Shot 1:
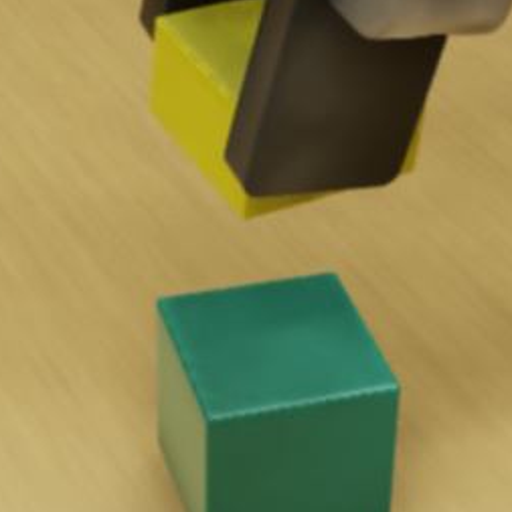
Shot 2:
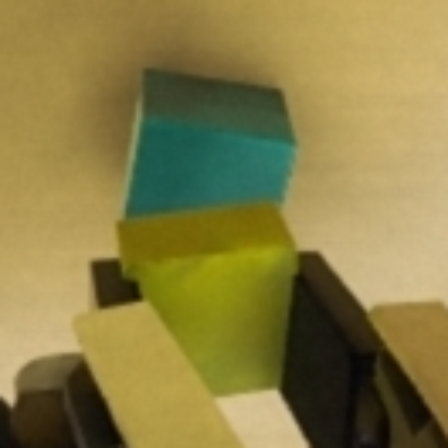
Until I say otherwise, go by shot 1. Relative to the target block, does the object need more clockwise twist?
Yes.
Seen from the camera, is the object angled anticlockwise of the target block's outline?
Yes
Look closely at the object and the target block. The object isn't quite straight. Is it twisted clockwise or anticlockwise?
anticlockwise
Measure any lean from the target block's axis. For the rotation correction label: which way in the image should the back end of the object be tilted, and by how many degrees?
Left, 4.5°
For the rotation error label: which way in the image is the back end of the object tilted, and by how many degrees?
Right, 4.5°
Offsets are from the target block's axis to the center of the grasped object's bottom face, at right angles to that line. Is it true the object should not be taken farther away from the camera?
Yes
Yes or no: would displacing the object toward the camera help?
Yes
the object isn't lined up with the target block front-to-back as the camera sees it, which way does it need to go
forward, toward the camera
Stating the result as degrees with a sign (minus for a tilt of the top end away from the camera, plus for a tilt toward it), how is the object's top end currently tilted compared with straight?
+6.1°
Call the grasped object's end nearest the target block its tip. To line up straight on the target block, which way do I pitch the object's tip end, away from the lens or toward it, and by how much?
Toward the lens, 6.1°
